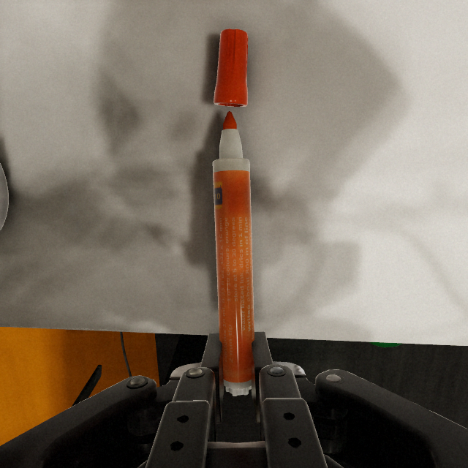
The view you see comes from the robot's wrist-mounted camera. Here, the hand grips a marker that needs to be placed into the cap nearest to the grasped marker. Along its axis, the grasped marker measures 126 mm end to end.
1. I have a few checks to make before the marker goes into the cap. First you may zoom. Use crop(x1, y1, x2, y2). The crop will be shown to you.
crop(190, 80, 290, 180)
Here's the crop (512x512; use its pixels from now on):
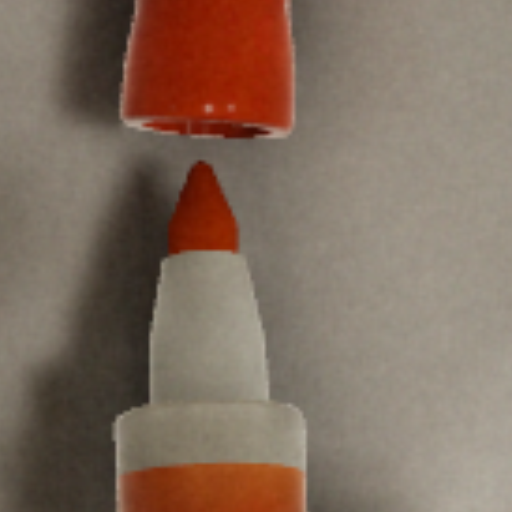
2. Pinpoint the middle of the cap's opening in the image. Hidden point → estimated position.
(206, 128)
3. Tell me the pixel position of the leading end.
(200, 160)
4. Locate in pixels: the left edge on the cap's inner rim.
(141, 124)
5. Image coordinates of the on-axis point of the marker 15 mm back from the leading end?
(206, 337)
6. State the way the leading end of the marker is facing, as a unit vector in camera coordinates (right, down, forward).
[-0.03, -1.00, -0.05]
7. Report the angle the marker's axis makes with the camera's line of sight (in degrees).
72
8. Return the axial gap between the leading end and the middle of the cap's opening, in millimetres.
2.5
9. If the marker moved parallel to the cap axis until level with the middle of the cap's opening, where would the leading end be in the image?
(202, 128)
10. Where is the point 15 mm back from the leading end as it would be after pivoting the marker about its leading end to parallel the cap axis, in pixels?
(191, 340)
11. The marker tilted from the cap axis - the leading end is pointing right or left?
left
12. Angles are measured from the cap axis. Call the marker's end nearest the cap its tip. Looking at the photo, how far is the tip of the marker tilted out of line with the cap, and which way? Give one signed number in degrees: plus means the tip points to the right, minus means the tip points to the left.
-5°
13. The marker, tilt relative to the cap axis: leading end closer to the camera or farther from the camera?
farther
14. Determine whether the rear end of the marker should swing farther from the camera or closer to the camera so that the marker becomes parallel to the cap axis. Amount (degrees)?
13° farther
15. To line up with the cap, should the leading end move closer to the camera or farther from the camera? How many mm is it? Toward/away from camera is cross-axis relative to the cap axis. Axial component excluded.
Can't tell exactly from this view: somewhere between 2.0 mm closer and 11.0 mm farther. I'd look again from closer, or from another side.
